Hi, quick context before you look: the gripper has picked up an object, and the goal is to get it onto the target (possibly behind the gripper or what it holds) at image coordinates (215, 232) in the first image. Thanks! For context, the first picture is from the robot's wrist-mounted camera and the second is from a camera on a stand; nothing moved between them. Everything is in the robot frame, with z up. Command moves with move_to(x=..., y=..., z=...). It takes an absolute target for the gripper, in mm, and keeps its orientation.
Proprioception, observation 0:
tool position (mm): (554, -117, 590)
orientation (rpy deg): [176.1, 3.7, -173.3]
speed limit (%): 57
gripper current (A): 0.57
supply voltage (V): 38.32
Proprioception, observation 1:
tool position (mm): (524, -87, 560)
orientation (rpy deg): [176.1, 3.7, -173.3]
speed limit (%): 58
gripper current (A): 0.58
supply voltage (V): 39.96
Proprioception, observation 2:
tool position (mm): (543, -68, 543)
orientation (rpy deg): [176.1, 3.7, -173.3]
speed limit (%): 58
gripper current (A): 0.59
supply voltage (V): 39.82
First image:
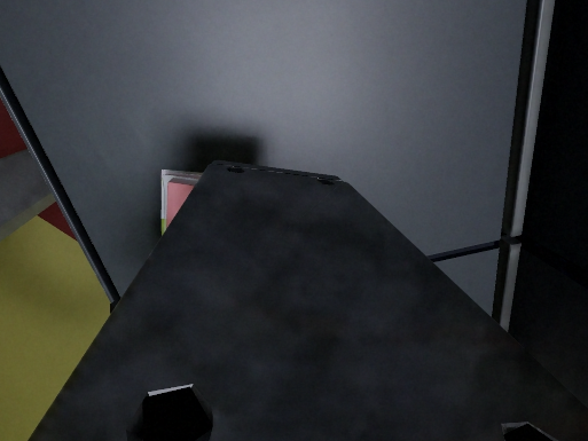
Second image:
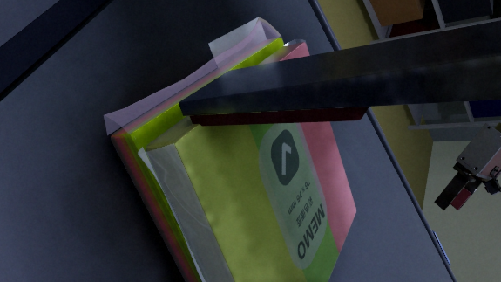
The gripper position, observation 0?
(554, -117, 590)

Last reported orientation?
[176.1, 3.7, -173.3]

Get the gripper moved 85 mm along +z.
move_to(x=543, y=-68, z=628)
